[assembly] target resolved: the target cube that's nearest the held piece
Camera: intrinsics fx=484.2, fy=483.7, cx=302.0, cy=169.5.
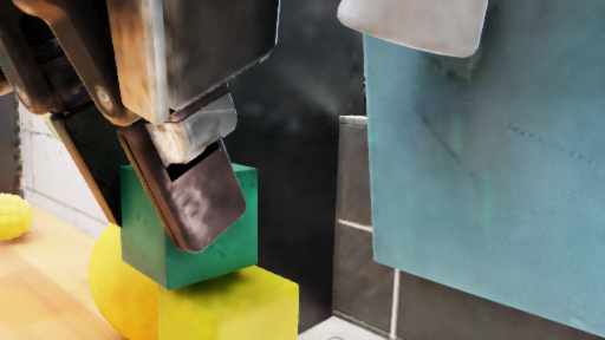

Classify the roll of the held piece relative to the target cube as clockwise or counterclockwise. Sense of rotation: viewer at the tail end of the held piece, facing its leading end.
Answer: Clockwise
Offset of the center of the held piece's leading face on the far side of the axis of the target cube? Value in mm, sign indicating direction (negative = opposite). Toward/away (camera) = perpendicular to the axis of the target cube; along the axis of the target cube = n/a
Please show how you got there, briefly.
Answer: Leading end at (189, 263), target cube at (229, 281)
Gap along the axis ≈ 2.6 mm
Pushed straight on, it lands at (189, 271)
Its miss has a component of 11.9 px away from the camera
Scale that way ≈ 1.35 px/mm
Offset = 11.9 / 1.35 = 8.8 mm
=> 8.8
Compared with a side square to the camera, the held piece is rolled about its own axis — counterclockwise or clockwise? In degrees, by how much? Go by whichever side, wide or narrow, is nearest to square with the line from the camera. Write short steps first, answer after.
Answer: Across its leading end, its midline runs from (142, 275) to (229, 252)
Square to the camera, that would run from (137, 266) to (238, 259)
So it's rolled about 30° counterclockwise
=> 30 degrees counterclockwise
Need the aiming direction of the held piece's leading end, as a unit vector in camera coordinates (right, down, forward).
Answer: [-0.02, 0.99, 0.17]
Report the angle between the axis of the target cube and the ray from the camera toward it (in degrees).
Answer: 67
